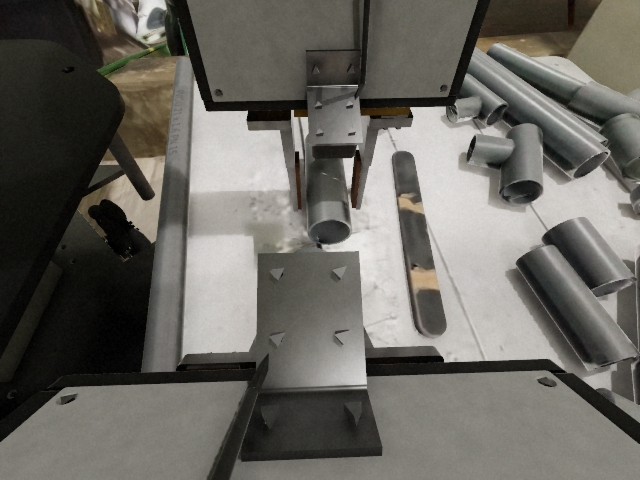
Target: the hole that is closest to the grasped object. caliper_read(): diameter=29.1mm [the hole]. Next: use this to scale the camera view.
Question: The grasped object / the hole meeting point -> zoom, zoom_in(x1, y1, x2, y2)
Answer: zoom_in(240, 160, 400, 320)
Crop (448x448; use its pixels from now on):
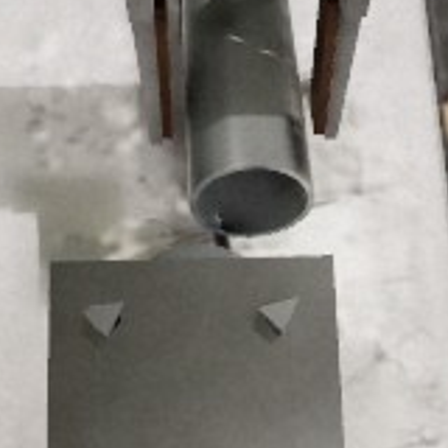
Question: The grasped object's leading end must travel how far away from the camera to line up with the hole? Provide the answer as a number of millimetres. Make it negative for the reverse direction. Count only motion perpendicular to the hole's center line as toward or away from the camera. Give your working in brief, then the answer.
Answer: Leading end at [198, 279], hole at [251, 201]
Gap along the axis ≈ 30.1 mm
Pushed straight in, it lands at [194, 175]
Its miss has a component of 29.7 px closer to the camera
Scale that way ≈ 2.3 px/mm
Offset = 29.7 / 2.3 = 12.9 mm
Answer: 12.9
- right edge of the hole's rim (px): [308, 198]
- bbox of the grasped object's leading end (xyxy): [139, 244, 256, 311]
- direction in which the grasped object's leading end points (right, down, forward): [-0.03, -0.78, 0.63]
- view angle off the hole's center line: 55°
